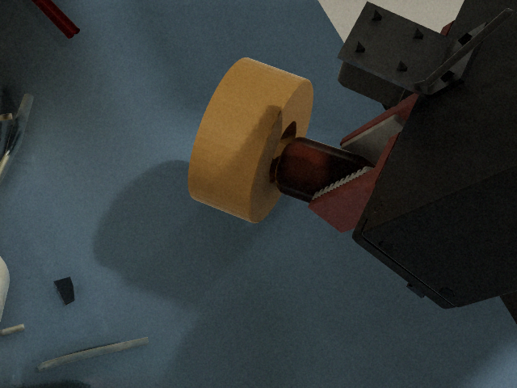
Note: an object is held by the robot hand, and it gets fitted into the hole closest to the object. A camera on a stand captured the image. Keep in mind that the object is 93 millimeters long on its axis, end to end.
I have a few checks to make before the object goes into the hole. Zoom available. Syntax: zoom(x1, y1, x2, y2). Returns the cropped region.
zoom(240, 90, 380, 230)
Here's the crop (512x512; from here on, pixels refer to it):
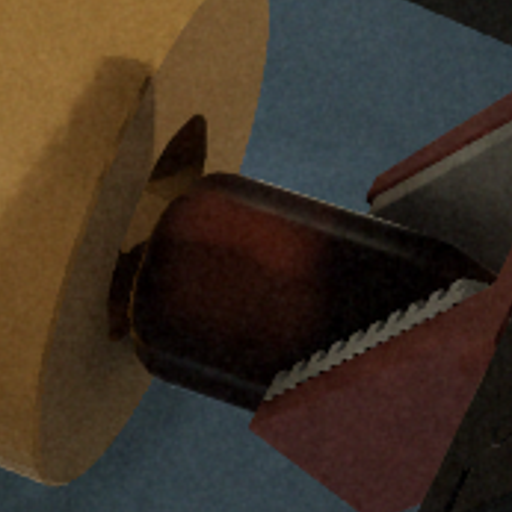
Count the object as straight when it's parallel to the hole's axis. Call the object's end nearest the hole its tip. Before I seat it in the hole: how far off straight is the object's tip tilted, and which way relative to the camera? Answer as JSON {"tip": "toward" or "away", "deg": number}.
{"tip": "away", "deg": 3.6}
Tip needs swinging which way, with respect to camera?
Toward the camera.
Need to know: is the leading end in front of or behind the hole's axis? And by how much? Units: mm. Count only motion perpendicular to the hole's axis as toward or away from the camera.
4 mm behind
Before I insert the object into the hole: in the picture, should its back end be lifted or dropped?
Dropped
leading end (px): (158, 264)
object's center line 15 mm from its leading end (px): (275, 303)
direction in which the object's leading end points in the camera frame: [-0.90, -0.31, 0.30]
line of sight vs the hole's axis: 76.9 degrees
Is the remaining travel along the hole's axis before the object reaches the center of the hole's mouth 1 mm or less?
yes
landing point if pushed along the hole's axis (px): (152, 262)
